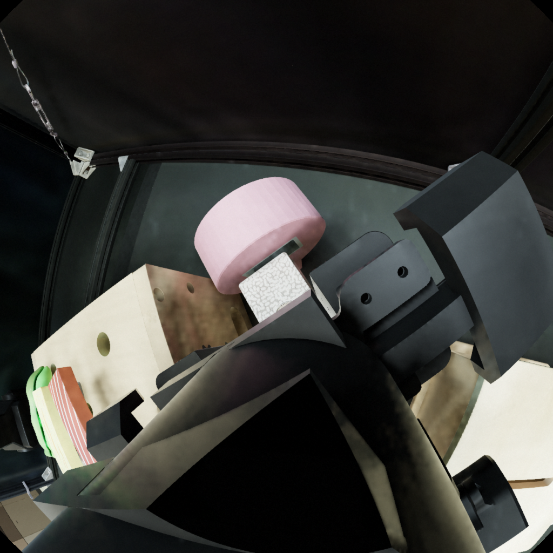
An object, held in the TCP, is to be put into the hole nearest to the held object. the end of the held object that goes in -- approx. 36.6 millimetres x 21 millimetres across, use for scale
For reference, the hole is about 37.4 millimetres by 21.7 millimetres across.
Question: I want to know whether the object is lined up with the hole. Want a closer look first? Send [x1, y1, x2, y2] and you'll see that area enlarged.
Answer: [190, 230, 350, 390]
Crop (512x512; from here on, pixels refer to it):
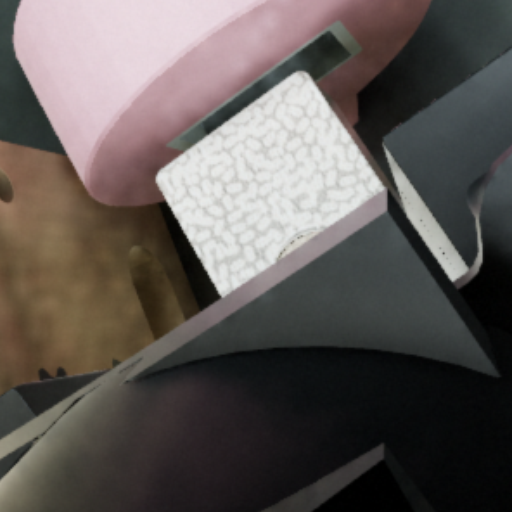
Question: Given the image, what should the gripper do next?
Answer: Tilt the object's rear end 5 deg away from the camera, pivoting on its leading end. Shift the object 8.4 mm right and 4.1 mm away from the camera. Then push it straight in.
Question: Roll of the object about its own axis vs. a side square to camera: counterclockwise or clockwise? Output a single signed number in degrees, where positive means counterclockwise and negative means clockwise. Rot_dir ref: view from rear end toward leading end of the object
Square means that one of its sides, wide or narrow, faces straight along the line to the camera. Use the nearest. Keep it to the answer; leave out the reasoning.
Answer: 10
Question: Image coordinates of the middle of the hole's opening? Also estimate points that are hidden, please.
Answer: (268, 95)
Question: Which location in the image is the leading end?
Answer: (244, 133)
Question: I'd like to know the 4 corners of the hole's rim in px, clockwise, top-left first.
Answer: (179, 138), (329, 29), (351, 55), (216, 152)
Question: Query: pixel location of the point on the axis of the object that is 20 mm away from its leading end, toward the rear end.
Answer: (294, 213)
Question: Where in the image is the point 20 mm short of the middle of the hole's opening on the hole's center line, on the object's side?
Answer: (320, 173)
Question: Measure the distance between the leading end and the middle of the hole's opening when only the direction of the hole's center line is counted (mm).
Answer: 5.4 mm
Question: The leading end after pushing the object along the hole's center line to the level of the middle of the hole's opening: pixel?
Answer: (231, 111)
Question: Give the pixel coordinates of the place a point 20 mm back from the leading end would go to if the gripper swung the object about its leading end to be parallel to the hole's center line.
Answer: (296, 215)
